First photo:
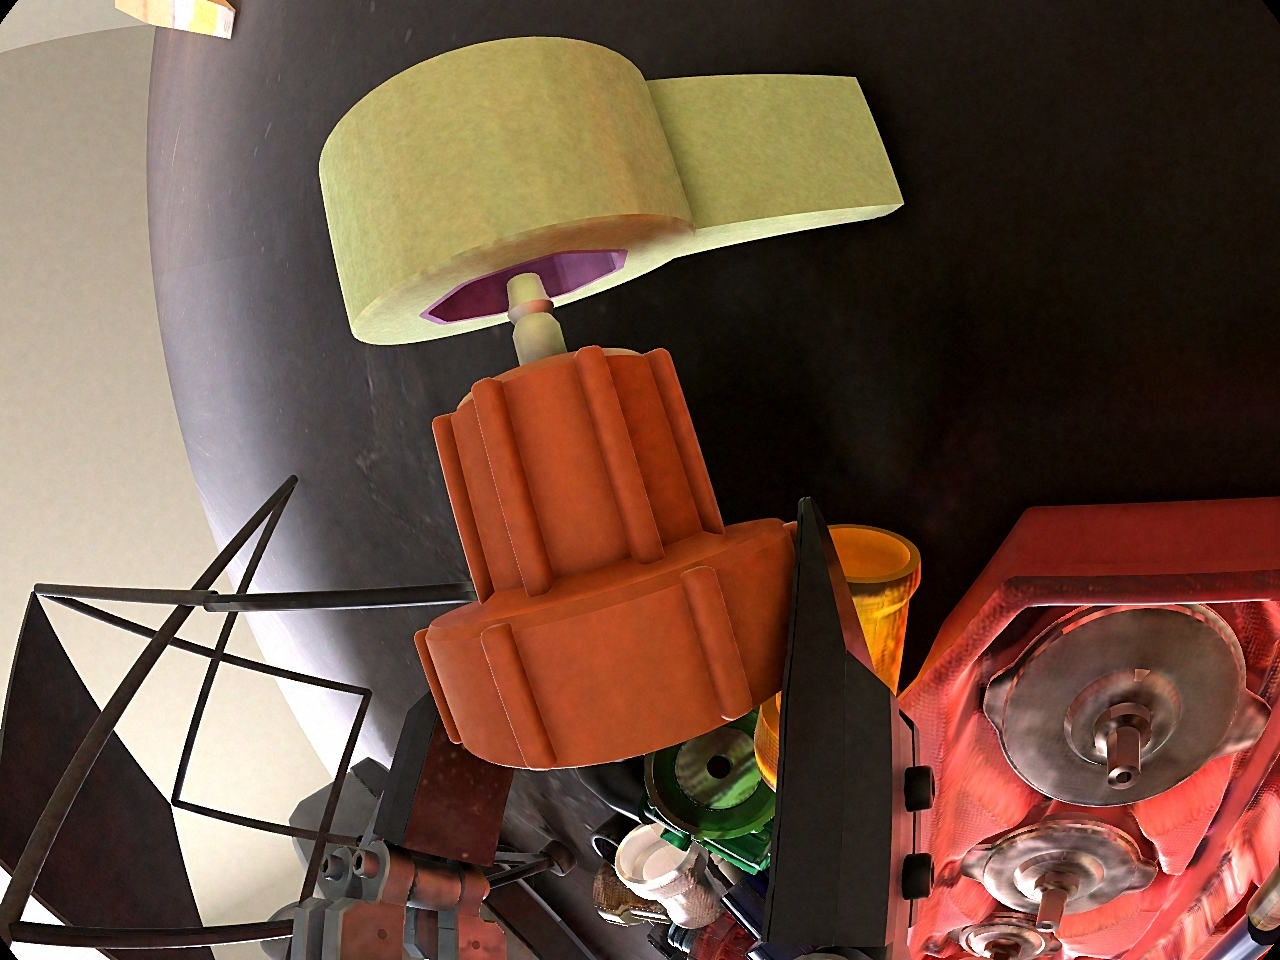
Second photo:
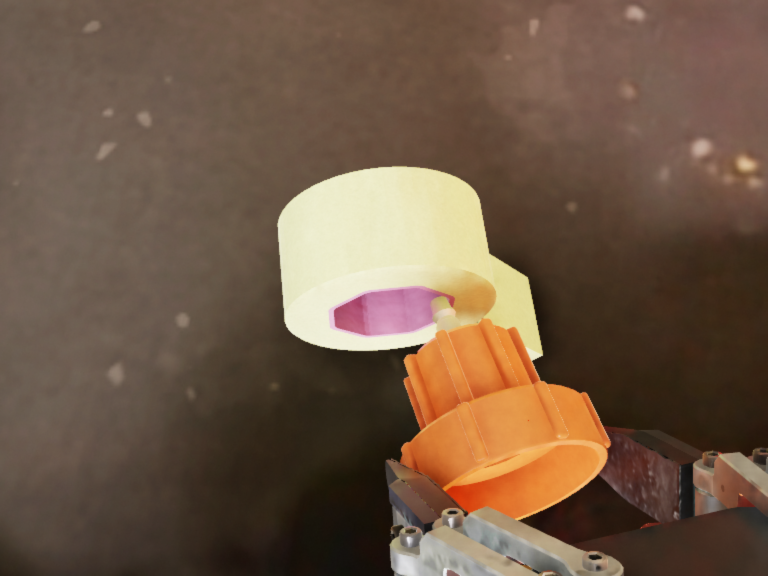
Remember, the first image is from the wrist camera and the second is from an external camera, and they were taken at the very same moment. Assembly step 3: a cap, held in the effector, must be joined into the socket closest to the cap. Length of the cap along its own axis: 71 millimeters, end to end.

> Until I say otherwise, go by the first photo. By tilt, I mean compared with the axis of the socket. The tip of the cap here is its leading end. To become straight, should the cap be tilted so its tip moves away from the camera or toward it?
It should be tilted so its tip moves toward the camera.
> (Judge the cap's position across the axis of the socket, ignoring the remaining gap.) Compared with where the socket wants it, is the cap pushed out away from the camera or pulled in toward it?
Pulled in
